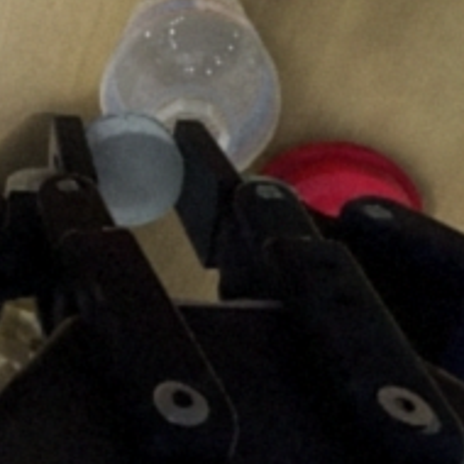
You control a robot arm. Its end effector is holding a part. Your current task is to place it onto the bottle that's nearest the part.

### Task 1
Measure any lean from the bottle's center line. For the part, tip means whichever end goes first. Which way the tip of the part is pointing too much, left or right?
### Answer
It points too much to the left.

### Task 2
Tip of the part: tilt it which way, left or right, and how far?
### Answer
15° to the right

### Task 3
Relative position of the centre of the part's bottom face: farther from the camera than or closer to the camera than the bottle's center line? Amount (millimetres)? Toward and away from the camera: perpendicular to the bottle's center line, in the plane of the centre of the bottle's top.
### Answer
3 mm closer

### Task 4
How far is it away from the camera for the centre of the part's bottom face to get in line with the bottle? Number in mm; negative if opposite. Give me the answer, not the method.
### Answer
3

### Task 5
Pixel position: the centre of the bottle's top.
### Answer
[187, 143]

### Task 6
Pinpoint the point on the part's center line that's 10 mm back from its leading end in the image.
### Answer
[129, 176]

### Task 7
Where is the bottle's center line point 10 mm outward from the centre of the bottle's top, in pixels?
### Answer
[187, 154]

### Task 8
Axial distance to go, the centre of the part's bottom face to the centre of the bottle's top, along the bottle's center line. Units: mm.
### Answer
27 mm

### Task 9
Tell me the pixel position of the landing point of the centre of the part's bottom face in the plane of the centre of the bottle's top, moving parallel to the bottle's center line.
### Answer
[130, 126]

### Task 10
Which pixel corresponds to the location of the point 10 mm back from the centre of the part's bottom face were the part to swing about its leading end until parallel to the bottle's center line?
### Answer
[119, 173]
